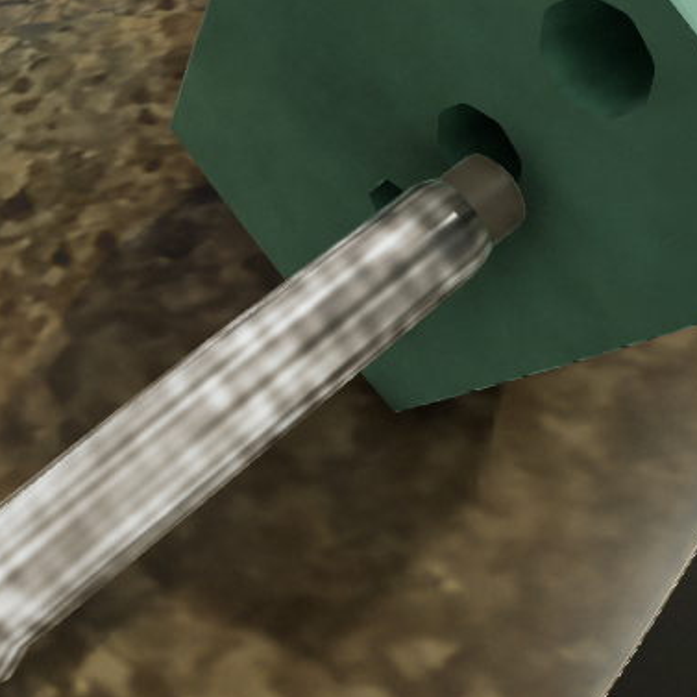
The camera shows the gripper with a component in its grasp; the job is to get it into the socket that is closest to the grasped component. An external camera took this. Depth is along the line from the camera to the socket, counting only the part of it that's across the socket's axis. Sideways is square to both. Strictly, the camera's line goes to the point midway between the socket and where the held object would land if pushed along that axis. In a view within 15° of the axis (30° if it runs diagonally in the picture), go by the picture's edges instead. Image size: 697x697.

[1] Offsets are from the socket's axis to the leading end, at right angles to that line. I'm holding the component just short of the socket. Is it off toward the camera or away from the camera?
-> It's off toward the camera.

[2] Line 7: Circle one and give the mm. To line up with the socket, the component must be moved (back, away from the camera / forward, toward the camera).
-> Back, away from the camera, 1.7 mm

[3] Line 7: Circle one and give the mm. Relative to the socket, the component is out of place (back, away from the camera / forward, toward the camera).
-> Forward, toward the camera, 1.7 mm

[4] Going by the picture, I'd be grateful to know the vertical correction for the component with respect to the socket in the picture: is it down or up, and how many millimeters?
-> Up, 4.0 mm

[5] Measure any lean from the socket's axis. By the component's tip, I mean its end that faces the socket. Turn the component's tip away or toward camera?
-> away

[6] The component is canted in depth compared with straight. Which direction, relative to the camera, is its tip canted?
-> Toward the camera

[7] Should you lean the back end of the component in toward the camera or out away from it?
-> toward
